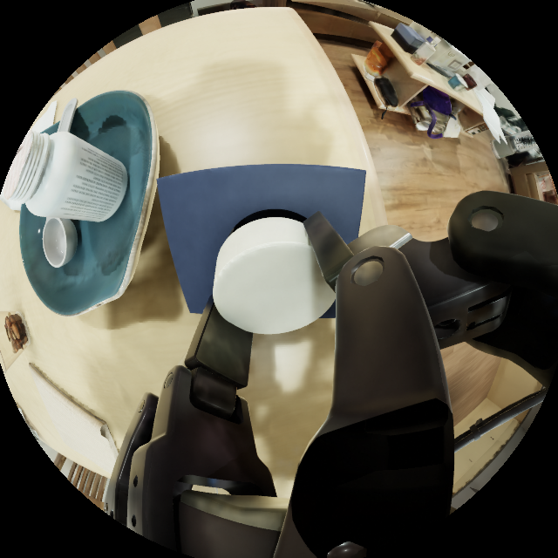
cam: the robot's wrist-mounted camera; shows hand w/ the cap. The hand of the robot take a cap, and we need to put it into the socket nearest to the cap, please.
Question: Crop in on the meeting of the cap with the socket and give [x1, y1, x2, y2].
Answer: [170, 190, 340, 360]
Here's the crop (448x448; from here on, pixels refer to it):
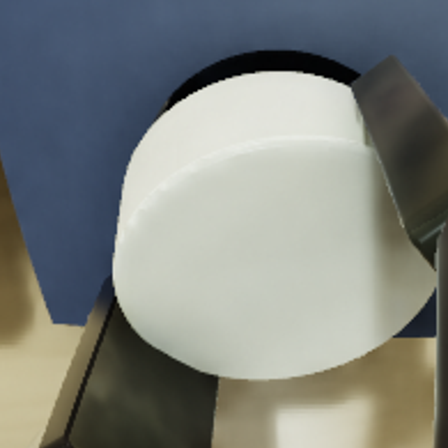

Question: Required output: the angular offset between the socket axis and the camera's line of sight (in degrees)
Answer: 28.3°

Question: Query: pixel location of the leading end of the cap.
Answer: [270, 205]

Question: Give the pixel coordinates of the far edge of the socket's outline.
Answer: [264, 296]

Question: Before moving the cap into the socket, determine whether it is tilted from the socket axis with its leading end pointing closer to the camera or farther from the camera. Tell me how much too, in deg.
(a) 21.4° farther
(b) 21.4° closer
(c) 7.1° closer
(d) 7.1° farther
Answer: c

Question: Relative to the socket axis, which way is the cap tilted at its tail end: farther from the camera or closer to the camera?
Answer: farther

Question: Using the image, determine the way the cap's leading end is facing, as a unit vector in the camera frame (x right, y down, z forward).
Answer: [-0.14, -0.66, 0.74]

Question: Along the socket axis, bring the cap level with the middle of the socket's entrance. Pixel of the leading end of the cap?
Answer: [273, 186]

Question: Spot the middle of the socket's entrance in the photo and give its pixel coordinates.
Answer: [278, 188]

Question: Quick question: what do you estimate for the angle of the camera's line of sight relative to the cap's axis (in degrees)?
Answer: 38.9°

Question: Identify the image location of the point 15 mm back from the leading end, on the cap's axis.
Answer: [284, 277]

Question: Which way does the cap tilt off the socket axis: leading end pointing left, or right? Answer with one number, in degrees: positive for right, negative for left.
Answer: -11.7

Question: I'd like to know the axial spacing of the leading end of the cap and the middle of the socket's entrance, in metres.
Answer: 0.0061 m

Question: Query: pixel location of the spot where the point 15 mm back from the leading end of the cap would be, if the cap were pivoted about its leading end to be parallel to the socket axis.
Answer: [262, 265]
